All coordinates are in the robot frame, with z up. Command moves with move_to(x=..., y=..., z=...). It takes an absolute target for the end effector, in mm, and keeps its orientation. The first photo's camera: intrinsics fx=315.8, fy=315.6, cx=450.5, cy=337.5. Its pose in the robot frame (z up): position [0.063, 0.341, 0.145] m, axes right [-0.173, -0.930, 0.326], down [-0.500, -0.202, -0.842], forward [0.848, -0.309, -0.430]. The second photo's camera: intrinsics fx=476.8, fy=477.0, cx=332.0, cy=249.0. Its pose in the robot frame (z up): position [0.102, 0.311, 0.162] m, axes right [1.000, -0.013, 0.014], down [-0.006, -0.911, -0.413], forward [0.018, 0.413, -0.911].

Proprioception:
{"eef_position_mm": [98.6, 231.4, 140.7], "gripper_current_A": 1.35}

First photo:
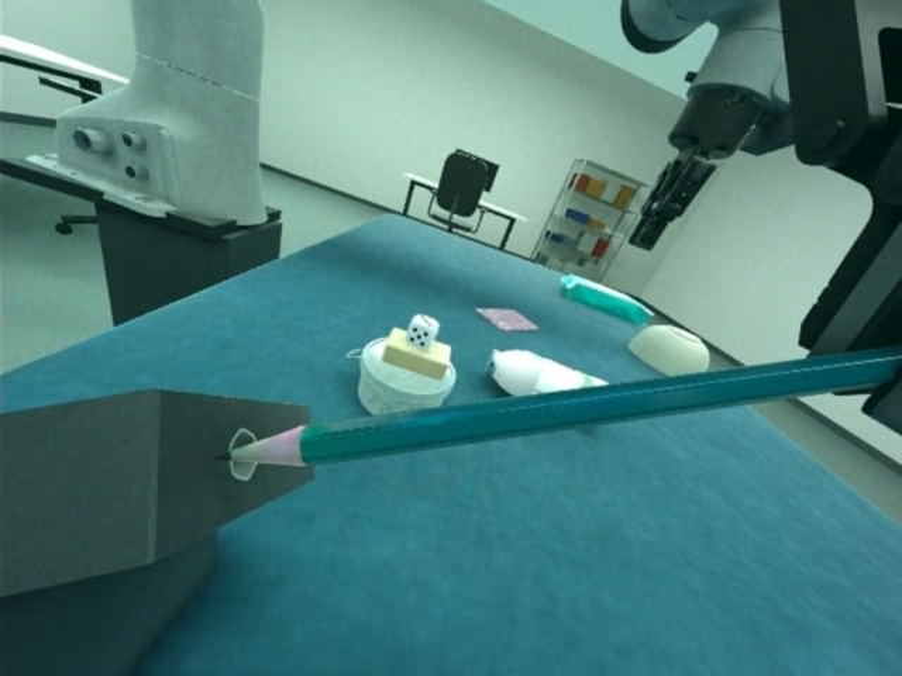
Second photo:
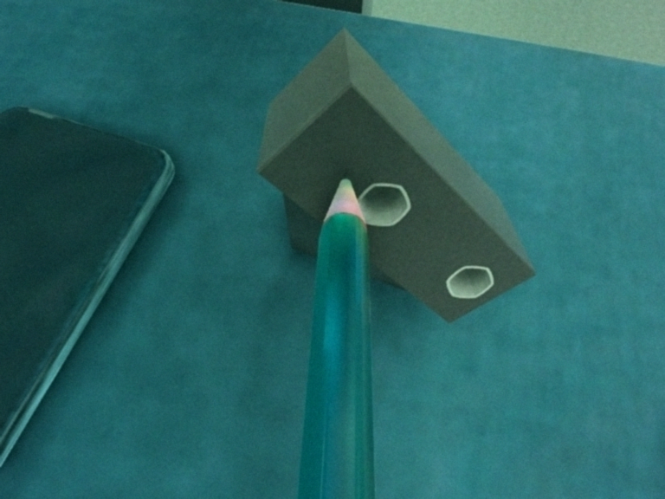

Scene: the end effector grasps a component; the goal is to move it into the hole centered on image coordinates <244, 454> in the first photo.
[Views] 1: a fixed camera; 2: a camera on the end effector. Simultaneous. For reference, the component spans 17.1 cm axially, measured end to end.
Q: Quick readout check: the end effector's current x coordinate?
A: 98.6 mm
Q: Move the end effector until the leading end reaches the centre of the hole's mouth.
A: move_to(x=106.0, y=229.2, z=133.1)
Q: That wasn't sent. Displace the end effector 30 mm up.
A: move_to(x=98.6, y=231.4, z=170.7)
